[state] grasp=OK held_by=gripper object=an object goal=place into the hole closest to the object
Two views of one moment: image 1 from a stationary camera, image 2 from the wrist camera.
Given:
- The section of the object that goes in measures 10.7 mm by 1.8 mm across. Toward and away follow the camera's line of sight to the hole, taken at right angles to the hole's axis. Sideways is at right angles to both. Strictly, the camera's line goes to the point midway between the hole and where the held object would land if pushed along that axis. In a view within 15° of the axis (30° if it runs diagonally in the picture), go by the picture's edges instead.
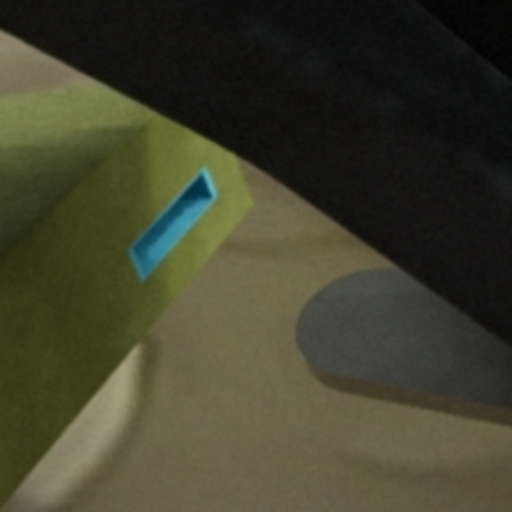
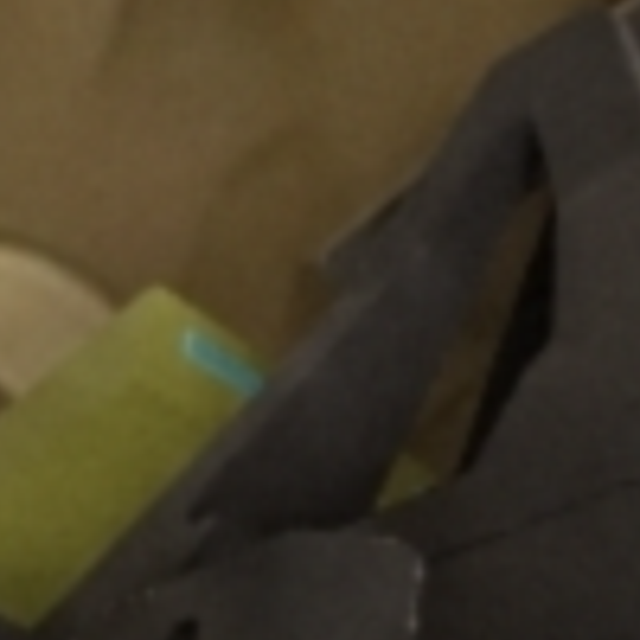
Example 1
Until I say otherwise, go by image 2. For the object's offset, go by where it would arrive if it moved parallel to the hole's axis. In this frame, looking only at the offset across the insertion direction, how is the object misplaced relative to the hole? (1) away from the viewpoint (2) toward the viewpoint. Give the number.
1
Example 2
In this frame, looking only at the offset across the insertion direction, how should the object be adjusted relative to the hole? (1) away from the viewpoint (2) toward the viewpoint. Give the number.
2
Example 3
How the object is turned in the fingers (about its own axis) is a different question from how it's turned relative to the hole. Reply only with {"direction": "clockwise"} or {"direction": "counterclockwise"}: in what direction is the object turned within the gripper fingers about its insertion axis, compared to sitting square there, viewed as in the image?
{"direction": "counterclockwise"}
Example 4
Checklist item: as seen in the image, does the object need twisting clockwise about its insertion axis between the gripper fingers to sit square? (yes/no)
Yes
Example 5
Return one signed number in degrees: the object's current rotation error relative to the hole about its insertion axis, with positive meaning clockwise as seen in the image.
-9
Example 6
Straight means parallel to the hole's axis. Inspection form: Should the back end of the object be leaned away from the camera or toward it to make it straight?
The back end should be leaned 7° toward the camera.
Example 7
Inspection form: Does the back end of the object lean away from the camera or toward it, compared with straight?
The back end leans 7° away from the camera.
